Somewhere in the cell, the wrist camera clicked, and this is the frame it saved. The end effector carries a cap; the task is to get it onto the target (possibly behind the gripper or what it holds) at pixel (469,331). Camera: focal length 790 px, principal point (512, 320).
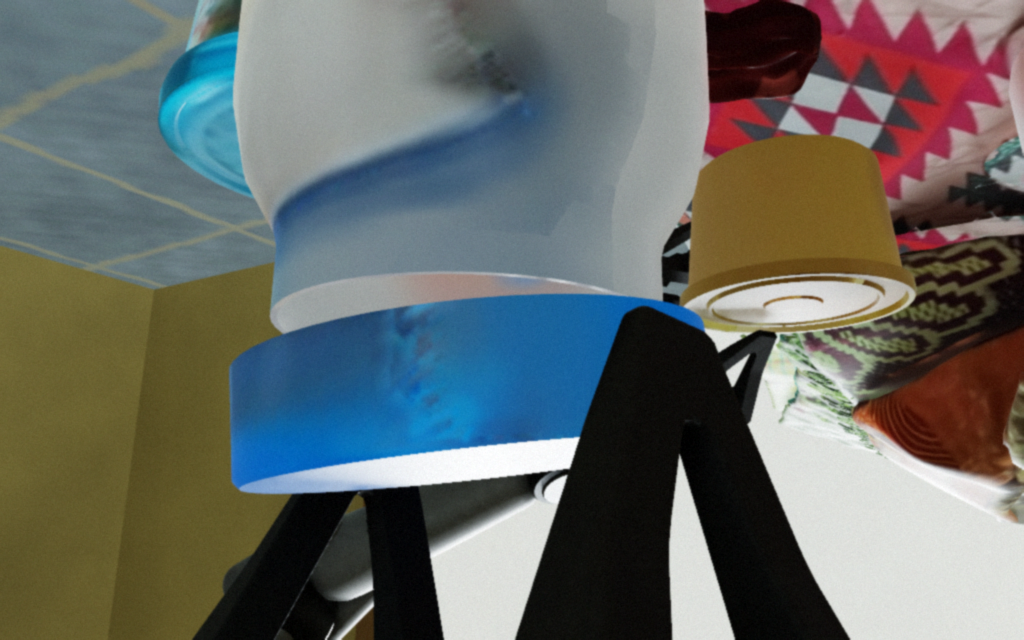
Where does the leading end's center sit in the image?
(471, 360)

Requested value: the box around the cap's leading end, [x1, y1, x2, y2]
[230, 294, 701, 401]

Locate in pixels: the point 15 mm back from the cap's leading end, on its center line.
(480, 449)

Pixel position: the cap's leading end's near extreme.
(474, 297)

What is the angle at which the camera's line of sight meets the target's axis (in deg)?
76°

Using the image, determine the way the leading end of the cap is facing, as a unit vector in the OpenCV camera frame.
[-0.11, -0.96, 0.24]

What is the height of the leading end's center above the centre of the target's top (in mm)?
8.1 mm

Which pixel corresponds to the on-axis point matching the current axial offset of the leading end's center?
(468, 374)

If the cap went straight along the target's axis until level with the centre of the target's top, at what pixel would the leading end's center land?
(472, 314)

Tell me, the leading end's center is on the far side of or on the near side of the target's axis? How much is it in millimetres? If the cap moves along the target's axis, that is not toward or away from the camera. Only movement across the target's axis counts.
near side, 12.1 mm

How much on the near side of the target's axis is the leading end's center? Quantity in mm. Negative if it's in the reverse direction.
+12.1

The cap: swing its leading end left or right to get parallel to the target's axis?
right

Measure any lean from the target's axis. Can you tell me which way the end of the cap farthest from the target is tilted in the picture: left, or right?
Right

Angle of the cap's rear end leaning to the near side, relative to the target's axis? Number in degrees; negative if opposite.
0
